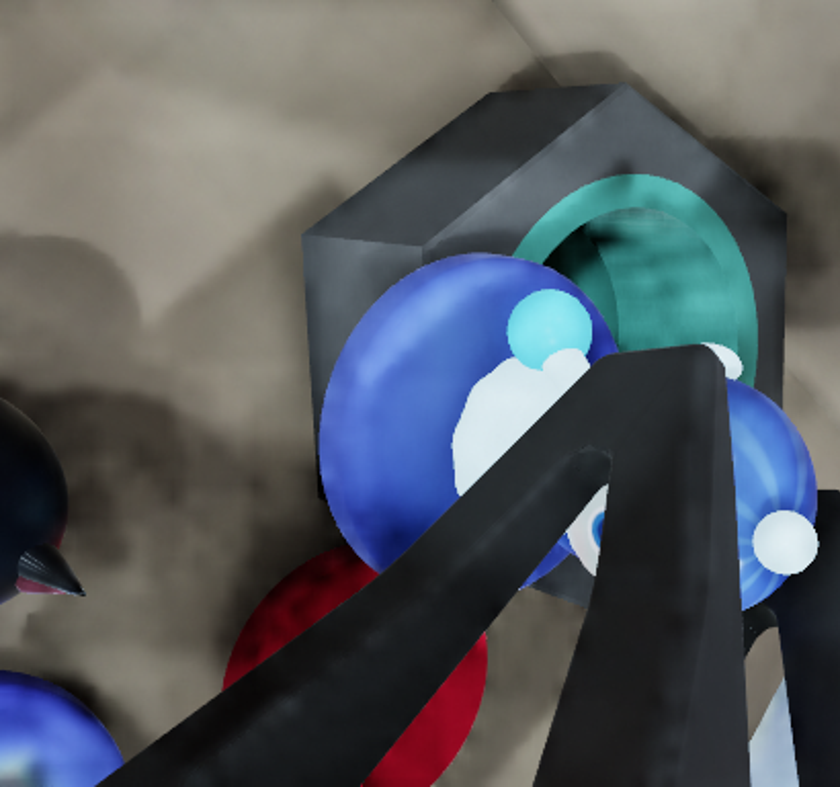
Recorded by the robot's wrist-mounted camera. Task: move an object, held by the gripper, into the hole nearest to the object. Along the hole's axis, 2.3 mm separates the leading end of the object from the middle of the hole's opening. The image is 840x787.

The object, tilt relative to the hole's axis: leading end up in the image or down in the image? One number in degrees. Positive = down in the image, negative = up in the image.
-1
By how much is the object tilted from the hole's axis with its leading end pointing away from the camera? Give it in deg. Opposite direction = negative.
0
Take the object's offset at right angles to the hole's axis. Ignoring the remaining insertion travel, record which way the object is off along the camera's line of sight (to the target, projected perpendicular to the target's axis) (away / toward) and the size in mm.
Toward, 28.1 mm
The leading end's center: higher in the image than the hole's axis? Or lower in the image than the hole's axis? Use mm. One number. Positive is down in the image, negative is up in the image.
13.0
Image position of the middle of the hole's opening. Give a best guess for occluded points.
(630, 367)
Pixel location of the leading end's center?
(470, 425)
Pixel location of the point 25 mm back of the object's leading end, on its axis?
(596, 465)
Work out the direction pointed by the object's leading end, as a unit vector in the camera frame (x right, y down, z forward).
[-0.61, -0.16, 0.77]
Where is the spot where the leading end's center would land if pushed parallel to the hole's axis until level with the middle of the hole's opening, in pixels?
(460, 422)
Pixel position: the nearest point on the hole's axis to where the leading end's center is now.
(641, 369)
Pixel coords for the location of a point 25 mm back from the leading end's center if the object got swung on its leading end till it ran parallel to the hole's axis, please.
(596, 462)
